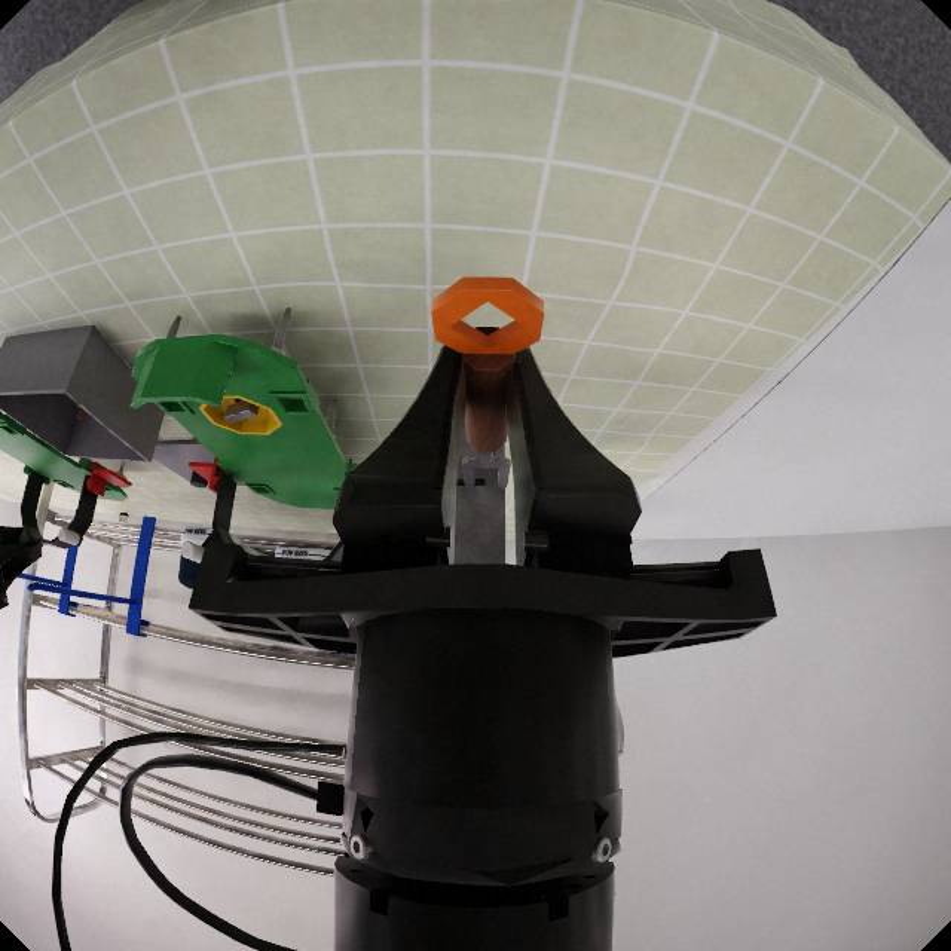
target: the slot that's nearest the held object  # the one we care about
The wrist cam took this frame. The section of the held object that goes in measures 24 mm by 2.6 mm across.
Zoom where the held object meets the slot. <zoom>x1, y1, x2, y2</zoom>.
<zoom>400, 360, 550, 510</zoom>
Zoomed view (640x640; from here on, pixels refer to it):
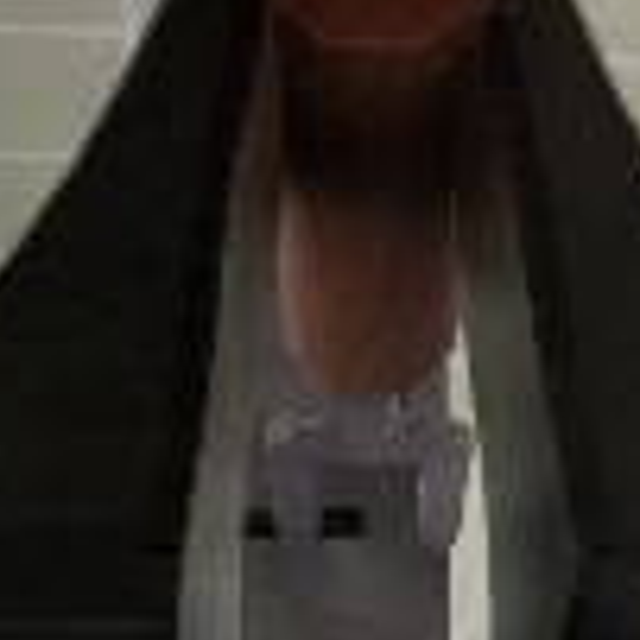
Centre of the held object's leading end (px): (369, 545)
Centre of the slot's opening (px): (270, 522)
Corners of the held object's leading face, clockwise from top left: (287, 535), (451, 537), (451, 555), (286, 553)
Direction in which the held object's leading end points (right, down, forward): [0.02, 0.33, 0.94]
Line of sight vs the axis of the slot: 20°
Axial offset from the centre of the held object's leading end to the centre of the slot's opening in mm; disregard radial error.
Can't tell exactly from this far: roughly 0 to 17 mm. A closer look would settle it.
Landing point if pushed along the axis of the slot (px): (369, 547)
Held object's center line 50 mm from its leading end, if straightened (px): (360, 399)
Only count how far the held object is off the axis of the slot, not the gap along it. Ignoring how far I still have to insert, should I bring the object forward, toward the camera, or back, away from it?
I should bring it back.
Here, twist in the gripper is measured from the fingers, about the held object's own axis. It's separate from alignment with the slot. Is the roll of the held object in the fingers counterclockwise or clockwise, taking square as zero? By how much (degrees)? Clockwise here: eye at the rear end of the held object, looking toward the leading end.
0°
